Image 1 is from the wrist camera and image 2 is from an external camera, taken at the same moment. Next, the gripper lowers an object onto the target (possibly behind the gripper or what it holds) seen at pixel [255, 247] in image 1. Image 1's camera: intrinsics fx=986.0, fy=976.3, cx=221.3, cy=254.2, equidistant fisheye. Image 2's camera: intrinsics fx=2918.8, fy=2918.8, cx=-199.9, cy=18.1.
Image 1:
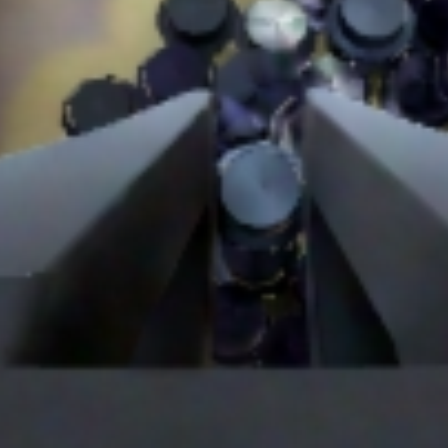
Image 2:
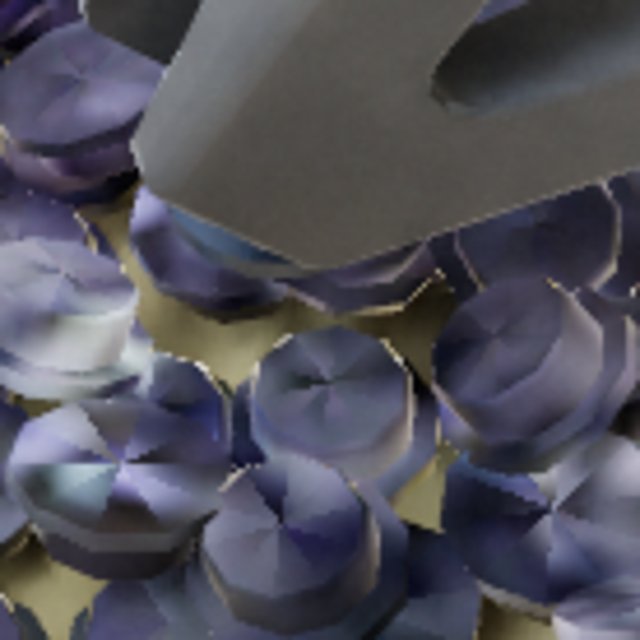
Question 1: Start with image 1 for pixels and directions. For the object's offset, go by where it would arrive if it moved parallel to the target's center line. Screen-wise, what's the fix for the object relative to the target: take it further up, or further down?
Take it further down on the screen.
